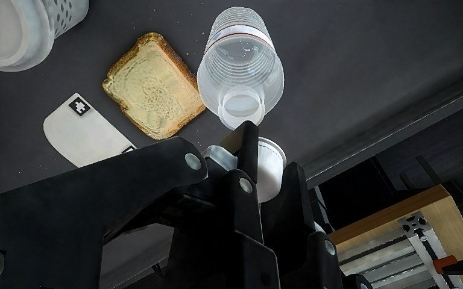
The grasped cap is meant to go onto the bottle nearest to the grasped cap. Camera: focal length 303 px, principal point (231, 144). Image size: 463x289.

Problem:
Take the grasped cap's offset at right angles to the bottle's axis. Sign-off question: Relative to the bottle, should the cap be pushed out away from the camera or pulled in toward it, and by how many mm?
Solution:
In toward the camera, 5 mm
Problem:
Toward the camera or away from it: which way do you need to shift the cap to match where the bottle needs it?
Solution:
Toward
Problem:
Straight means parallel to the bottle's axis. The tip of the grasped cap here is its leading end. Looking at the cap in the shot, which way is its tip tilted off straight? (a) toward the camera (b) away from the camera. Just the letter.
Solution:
a
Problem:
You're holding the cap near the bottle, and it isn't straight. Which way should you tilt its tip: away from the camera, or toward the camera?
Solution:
away
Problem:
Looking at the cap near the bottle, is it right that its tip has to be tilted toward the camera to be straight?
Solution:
No
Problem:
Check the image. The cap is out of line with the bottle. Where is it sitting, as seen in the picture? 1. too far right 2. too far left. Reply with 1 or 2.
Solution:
1
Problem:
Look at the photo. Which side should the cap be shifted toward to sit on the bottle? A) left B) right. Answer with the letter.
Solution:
A
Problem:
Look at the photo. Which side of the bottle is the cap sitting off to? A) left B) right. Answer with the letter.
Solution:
B
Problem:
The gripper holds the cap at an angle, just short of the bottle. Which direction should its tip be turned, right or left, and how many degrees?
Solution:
Left, 13 degrees
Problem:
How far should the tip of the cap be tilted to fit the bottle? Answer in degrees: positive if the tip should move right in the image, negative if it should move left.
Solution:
-13°
